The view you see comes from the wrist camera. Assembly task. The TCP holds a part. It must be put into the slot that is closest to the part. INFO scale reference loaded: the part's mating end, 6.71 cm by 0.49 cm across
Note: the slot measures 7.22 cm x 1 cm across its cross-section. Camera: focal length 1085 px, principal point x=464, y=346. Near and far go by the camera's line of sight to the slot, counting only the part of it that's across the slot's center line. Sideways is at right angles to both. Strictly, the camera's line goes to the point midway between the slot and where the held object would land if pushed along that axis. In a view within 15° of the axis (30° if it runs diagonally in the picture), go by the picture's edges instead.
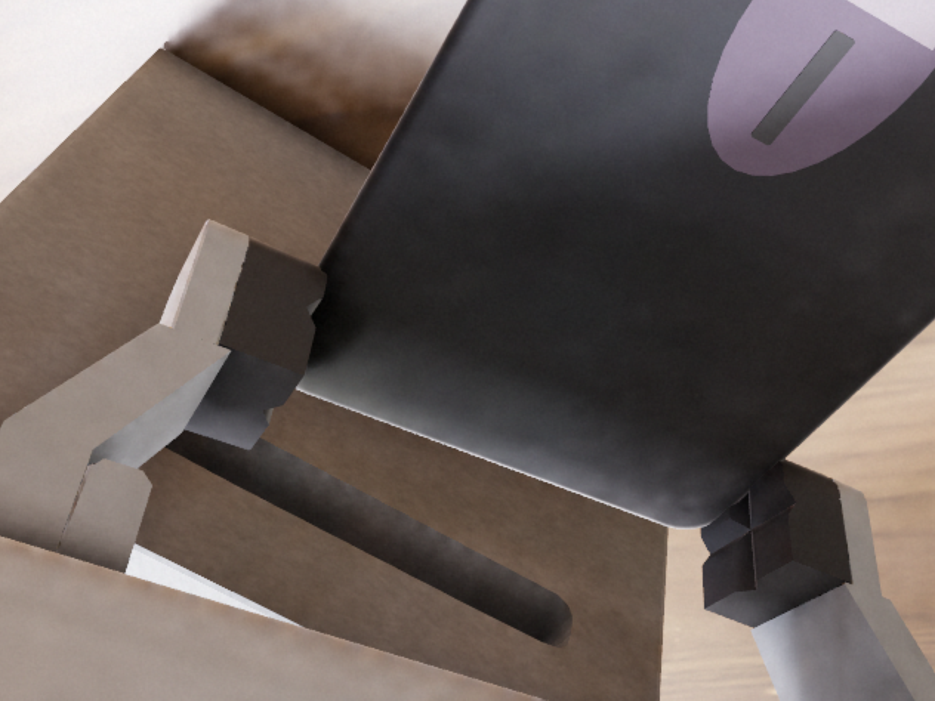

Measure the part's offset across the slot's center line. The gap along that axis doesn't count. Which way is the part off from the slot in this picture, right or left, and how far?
Right, 8.4 mm
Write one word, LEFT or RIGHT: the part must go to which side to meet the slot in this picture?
LEFT
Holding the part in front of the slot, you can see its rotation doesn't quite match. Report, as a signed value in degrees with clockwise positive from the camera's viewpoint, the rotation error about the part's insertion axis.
-11 degrees
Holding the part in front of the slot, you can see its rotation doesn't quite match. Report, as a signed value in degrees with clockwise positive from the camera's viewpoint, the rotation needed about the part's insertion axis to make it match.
+11 degrees
